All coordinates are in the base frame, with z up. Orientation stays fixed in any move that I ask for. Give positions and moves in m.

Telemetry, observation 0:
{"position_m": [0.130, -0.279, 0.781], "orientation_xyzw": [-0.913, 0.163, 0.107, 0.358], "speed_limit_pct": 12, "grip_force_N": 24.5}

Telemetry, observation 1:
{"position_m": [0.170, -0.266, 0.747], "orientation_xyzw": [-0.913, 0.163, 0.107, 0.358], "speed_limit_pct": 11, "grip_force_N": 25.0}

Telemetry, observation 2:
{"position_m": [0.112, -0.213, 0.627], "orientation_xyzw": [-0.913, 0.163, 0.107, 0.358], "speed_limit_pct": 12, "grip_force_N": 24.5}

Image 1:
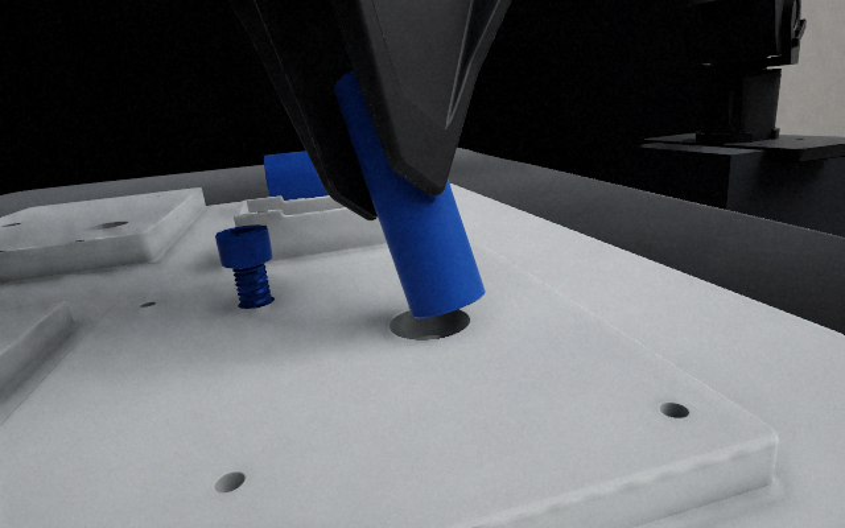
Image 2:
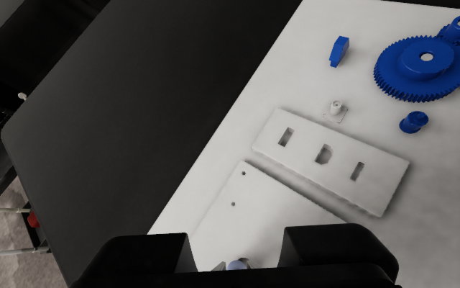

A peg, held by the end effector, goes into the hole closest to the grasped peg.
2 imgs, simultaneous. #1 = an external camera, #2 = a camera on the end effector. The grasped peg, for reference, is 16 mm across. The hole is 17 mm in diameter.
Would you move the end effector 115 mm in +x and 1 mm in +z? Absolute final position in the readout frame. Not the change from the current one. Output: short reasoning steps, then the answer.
Now at [0.112, -0.213, 0.627]
Move by [0.115, 0.000, 0.001]
x: 0.112 + 0.115 = 0.227
y: -0.213 + 0.000 = -0.213
z: 0.627 + 0.001 = 0.628
Answer: [0.227, -0.213, 0.628]
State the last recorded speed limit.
12%
